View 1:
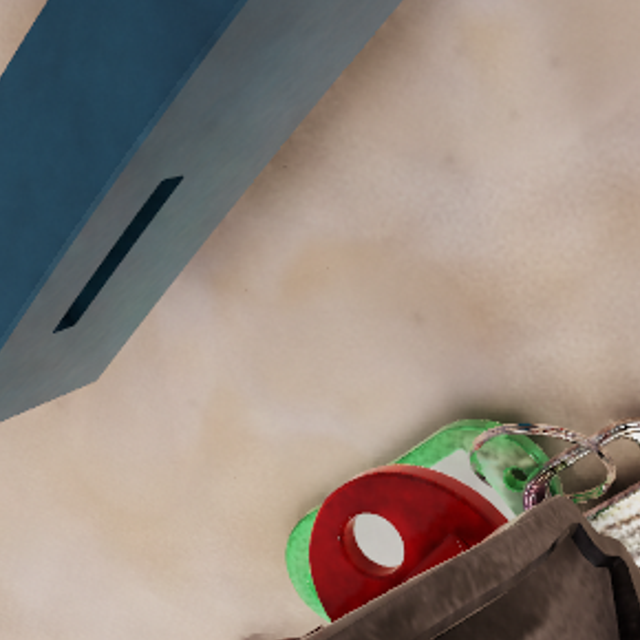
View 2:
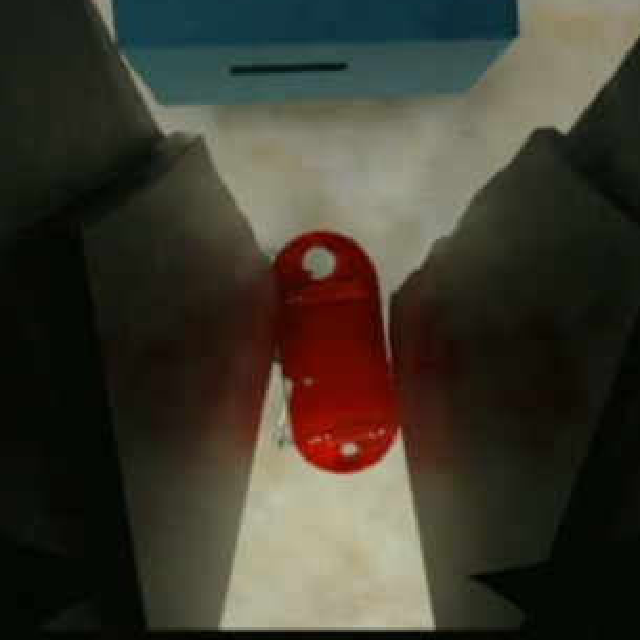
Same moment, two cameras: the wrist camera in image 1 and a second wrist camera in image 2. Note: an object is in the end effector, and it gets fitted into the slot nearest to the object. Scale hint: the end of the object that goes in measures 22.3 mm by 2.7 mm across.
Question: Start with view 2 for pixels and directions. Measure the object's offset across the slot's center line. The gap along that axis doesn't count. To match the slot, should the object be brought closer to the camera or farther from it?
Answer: Farther

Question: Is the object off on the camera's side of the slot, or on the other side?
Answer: the camera's side

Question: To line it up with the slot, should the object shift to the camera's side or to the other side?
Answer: the other side

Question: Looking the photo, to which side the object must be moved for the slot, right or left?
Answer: Left

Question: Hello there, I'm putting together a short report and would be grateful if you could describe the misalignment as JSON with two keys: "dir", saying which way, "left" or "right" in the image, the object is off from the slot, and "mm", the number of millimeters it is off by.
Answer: {"dir": "right", "mm": 2.4}

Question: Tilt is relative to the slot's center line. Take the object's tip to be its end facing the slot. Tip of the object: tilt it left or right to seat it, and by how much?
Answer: Right by 4.6°

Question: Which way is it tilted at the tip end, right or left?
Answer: left
